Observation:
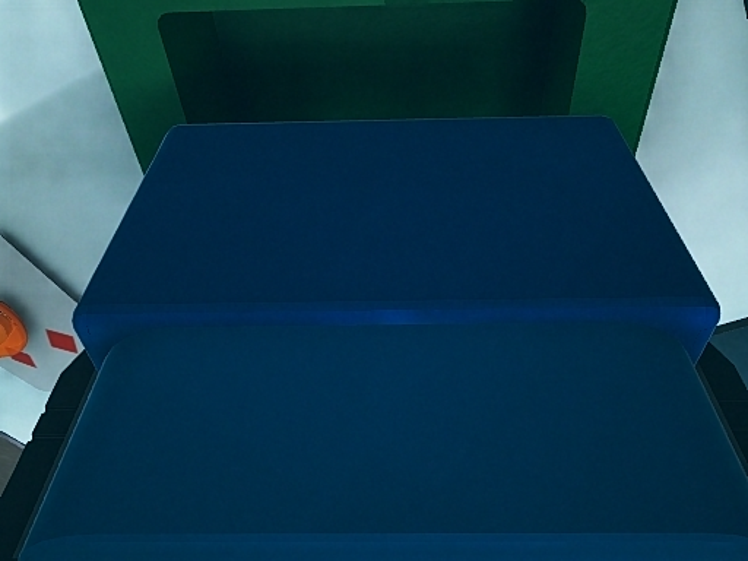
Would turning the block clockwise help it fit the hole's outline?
No.
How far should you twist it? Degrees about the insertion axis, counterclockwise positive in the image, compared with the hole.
+2
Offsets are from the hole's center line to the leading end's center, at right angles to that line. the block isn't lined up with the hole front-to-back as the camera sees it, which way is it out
back, away from the camera
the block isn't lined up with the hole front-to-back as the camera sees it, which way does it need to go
forward, toward the camera
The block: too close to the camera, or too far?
Too far
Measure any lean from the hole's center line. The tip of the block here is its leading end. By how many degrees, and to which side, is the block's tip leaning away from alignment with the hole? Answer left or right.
4 degrees, left
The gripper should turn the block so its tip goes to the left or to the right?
So the tip goes to the right.
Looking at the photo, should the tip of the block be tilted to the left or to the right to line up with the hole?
To the right.
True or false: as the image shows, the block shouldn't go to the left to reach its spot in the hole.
False
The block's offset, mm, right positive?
4.6 mm
